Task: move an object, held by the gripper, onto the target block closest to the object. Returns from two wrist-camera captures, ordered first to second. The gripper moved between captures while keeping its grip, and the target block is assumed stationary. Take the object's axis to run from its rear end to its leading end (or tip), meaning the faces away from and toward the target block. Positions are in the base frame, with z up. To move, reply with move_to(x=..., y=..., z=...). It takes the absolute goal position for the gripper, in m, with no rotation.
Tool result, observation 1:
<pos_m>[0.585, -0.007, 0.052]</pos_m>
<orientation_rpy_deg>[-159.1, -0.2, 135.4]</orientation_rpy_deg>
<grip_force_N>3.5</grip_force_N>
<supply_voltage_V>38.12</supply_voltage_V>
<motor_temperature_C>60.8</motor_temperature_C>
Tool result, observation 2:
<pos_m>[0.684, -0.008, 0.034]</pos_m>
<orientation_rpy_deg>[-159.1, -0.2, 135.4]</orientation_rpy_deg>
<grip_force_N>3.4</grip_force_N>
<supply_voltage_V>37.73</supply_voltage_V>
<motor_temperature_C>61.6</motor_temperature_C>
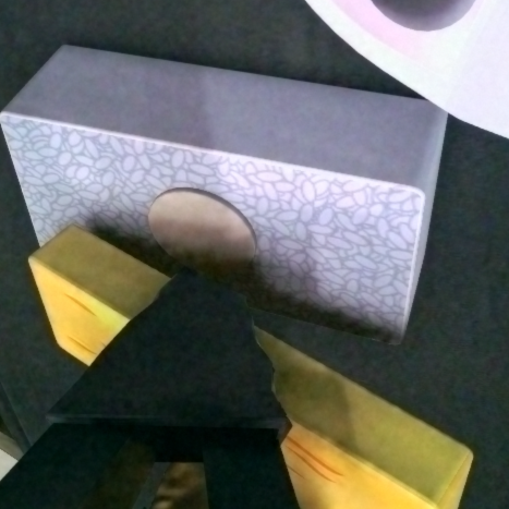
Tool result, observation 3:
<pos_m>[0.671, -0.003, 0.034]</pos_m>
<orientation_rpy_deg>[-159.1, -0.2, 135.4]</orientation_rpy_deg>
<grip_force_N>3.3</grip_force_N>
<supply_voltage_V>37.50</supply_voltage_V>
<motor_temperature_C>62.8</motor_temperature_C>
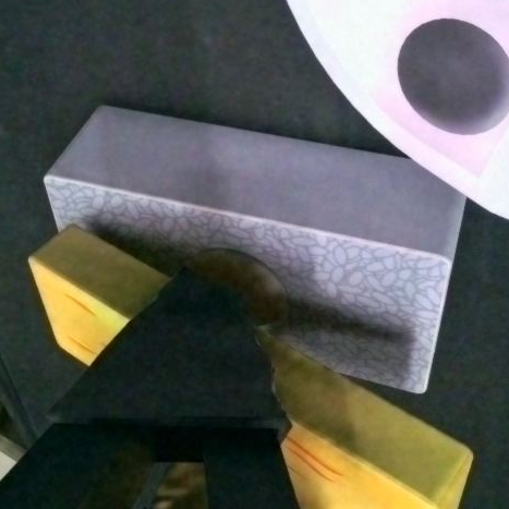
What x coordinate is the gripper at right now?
0.671
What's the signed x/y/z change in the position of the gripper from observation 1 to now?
[0.086, 0.004, -0.018]
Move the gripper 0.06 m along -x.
move_to(x=0.611, y=-0.003, z=0.034)
